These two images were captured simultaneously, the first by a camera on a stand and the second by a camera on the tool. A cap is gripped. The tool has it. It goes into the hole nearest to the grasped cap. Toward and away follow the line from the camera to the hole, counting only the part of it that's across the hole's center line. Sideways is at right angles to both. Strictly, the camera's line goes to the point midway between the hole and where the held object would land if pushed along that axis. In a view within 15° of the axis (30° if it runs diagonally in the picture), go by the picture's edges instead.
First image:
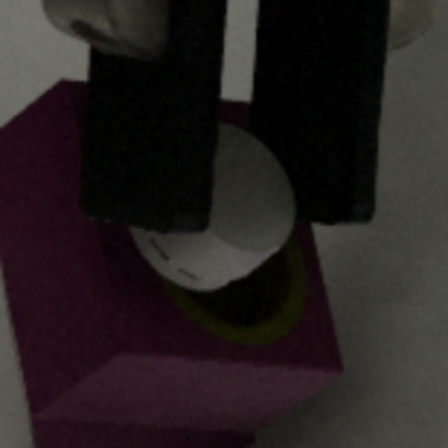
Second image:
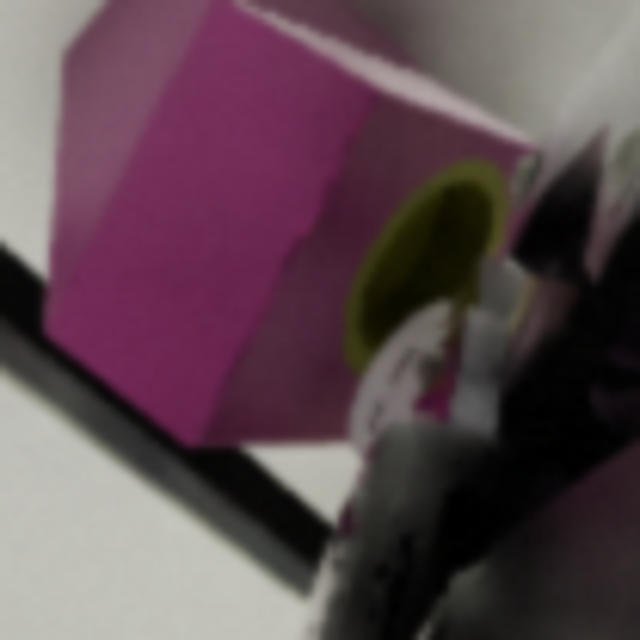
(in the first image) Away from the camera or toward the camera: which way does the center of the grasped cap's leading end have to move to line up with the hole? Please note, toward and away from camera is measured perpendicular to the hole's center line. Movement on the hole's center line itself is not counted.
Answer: away
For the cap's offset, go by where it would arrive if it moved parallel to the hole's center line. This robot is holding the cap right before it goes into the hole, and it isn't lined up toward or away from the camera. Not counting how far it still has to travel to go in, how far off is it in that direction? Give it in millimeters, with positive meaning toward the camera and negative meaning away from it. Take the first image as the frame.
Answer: +9.0 mm
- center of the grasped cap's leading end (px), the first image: (183, 227)
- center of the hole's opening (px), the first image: (227, 256)
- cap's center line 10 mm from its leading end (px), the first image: (223, 197)
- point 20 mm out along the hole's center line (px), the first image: (306, 199)
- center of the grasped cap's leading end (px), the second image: (411, 381)
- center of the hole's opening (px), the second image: (428, 270)
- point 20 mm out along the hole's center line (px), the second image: (564, 359)
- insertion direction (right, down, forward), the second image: [-0.77, -0.46, 0.44]
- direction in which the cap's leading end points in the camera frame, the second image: [-0.77, -0.44, 0.46]
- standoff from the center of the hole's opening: 5.3 mm
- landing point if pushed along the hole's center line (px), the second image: (377, 357)
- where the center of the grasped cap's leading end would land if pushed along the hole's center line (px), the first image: (163, 242)
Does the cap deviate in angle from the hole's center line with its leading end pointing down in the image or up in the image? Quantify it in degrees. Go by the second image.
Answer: 1° down
